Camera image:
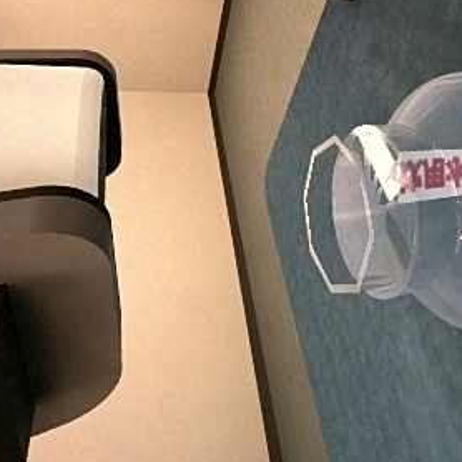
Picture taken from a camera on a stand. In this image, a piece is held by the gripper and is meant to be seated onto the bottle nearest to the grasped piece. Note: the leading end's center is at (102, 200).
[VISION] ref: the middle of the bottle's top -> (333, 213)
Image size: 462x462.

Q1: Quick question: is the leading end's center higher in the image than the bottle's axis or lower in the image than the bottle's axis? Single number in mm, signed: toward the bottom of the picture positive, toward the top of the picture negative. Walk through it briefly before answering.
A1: Leading end at (102, 200), bottle at (333, 213)
Gap along the axis ≈ 37.2 mm
Pushed straight on, it lands at (344, 178)
Its miss has a component of 34.0 px toward the top of the picture
Scale that way ≈ 5.42 px/mm
Offset = 34.0 / 5.42 = 6.3 mm
Answer: -6.3
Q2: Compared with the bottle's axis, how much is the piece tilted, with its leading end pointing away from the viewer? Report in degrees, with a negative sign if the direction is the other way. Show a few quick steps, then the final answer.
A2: Leading end at (102, 200)
10 mm back along its center line: (4, 210)
If it were straight, that would be at (4, 209)
The difference has a component of 0.1 px toward the viewer
At about 1.94 px/mm, that's 0.1 / 1.94 = 0.1 mm
Its back end leans asin(0.1 / 10) = 1° that way, so its leading end points away from the viewer
Answer: 1
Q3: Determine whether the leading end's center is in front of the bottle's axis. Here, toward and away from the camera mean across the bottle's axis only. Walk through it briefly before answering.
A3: Leading end at (102, 200), bottle at (333, 213)
Gap along the axis ≈ 37.2 mm
Pushed straight on, it lands at (344, 178)
Its miss has a component of 14.7 px toward the viewer
Scale that way ≈ 2.34 px/mm
Offset = 14.7 / 2.34 = 6.3 mm
Answer: Yes
